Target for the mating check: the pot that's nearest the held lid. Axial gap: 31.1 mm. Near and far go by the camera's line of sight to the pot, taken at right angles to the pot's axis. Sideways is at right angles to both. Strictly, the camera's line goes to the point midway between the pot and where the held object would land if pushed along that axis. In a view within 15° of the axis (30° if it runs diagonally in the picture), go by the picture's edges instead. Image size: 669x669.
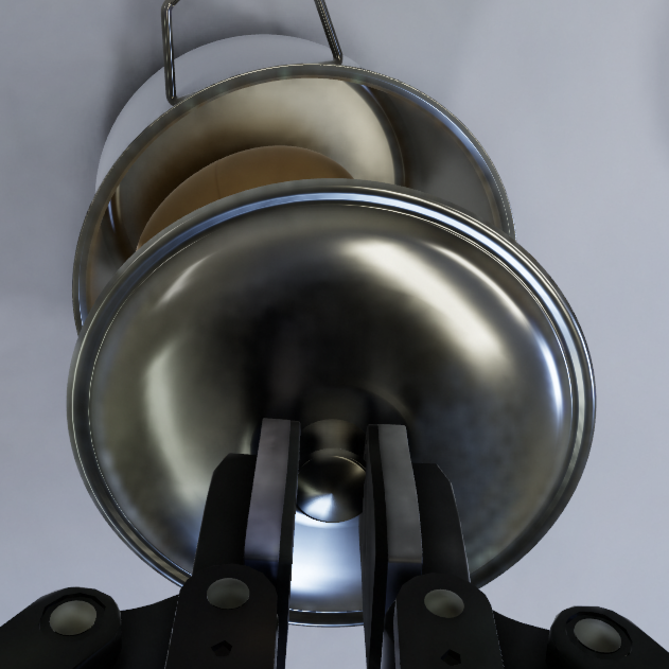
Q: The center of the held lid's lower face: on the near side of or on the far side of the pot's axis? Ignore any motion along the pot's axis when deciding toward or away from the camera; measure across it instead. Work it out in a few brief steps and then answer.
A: Leading end at [332, 426], pot at [306, 289]
Gap along the axis ≈ 31.1 mm
Pushed straight on, it lands at [301, 349]
Its miss has a component of 53.8 px to the far side
Scale that way ≈ 4.18 px/mm
Offset = 53.8 / 4.18 = 12.9 mm
Final answer: far side
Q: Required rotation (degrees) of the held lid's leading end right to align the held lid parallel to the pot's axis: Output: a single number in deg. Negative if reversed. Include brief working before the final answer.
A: Leading end at [332, 426]
10 mm back along its center line: [332, 459]
If it were straight, that would be at [344, 456]
The difference has a component of 12.3 px left
At about 5.77 px/mm, that's 12.3 / 5.77 = 2.1 mm
Its tail end leans asin(2.1 / 10) = 12° that way, so its leading end points right
Final answer: -12
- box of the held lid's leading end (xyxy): [67, 178, 595, 624]
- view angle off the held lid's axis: 35°
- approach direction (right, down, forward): [-0.22, -0.33, 0.92]
